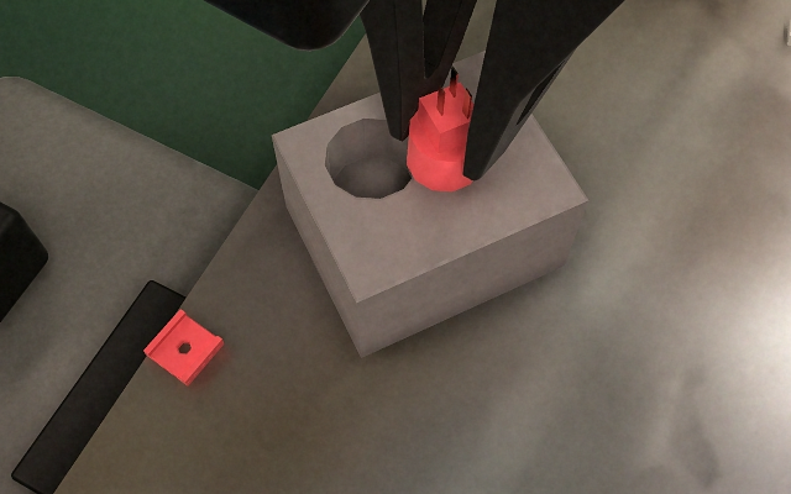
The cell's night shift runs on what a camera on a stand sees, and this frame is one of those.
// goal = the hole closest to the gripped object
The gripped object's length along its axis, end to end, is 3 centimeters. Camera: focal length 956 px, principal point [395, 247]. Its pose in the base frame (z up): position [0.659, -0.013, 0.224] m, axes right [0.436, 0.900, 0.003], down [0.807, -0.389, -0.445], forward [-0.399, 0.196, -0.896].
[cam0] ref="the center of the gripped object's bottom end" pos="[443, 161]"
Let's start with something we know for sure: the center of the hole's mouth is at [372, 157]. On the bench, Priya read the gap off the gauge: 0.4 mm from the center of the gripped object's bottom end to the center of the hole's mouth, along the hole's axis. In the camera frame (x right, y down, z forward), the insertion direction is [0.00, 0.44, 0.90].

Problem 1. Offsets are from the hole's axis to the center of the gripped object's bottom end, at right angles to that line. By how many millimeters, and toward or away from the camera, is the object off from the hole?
0.7 mm toward the camera.
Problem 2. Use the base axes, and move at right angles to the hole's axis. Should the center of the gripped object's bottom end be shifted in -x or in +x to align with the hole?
-x
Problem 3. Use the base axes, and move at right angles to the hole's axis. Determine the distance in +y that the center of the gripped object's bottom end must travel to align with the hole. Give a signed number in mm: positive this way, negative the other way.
-14.4
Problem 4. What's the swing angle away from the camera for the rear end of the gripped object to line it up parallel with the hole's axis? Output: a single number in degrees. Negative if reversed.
-0.1
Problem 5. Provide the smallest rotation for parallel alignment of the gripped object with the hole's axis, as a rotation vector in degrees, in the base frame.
[1, 0, 0]
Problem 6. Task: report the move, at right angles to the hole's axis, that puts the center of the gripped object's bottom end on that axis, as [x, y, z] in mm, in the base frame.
[-8.3, -14.4, 0.0]
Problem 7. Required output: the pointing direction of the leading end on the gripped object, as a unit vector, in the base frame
[-0.01, -0.01, -1.00]
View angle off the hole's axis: 31.8°
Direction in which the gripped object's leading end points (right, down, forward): [-0.02, 0.45, 0.90]
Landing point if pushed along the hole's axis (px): [443, 162]
